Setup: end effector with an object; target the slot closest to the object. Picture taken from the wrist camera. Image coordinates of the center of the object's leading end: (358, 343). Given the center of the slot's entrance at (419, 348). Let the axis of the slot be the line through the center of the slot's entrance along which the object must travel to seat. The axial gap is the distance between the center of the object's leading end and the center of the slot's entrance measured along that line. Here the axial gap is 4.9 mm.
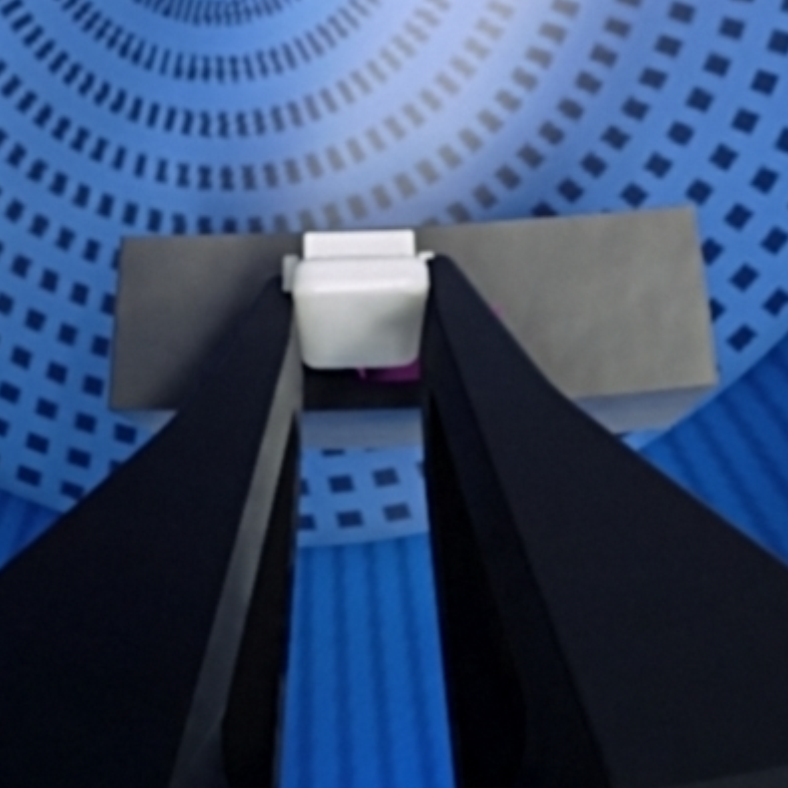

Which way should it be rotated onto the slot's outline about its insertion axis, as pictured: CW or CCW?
CW
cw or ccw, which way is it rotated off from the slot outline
ccw
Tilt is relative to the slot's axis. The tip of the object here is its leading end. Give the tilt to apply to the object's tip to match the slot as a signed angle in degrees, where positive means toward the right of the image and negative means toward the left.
+7°
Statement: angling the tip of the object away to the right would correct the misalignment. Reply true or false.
true
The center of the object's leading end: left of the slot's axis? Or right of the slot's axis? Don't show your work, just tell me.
Left
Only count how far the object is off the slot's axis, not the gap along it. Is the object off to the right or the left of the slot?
It's off to the left.
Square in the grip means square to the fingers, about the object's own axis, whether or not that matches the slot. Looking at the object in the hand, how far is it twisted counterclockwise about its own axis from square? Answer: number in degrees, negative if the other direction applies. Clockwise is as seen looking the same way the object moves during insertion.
1
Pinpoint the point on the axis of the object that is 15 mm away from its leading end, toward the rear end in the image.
(359, 294)
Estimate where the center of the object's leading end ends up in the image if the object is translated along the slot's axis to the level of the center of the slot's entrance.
(363, 352)
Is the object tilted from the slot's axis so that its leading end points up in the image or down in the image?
Down
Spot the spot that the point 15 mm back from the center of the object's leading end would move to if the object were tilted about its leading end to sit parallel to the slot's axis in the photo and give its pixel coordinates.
(342, 312)
